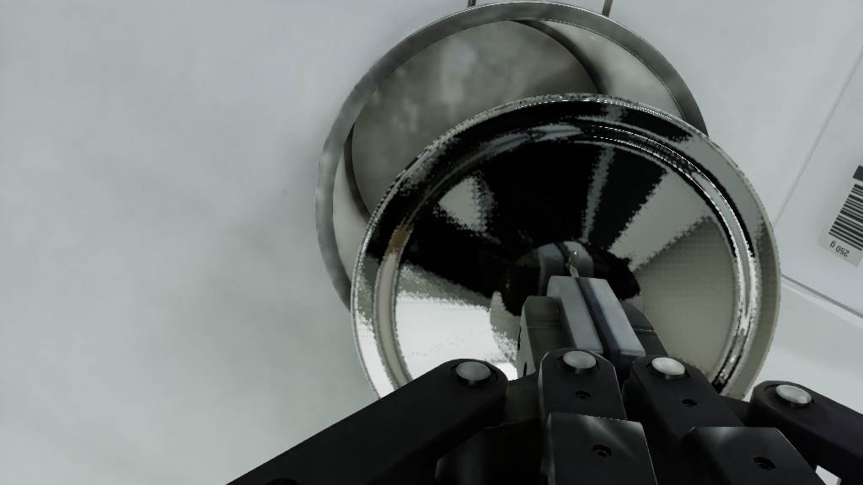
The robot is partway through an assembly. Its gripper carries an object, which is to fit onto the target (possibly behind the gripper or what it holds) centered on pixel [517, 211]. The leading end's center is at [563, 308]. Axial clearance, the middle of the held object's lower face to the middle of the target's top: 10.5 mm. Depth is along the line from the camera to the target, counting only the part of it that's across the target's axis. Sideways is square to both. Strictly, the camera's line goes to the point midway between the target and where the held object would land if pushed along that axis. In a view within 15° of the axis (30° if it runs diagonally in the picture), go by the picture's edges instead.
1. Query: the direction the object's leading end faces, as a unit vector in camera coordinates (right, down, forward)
[0.01, -0.29, 0.96]
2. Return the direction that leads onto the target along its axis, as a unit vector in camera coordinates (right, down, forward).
[-0.07, -0.33, 0.94]
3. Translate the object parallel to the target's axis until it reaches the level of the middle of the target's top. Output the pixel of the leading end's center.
[553, 291]
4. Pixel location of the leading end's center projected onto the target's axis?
[526, 225]
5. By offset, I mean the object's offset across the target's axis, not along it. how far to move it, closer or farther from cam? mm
closer, 23.2 mm
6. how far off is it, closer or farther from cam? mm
farther, 23.2 mm
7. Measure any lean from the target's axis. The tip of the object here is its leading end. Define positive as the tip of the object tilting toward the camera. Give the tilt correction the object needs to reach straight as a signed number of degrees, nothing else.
4.4
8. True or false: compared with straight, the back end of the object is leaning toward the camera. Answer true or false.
true
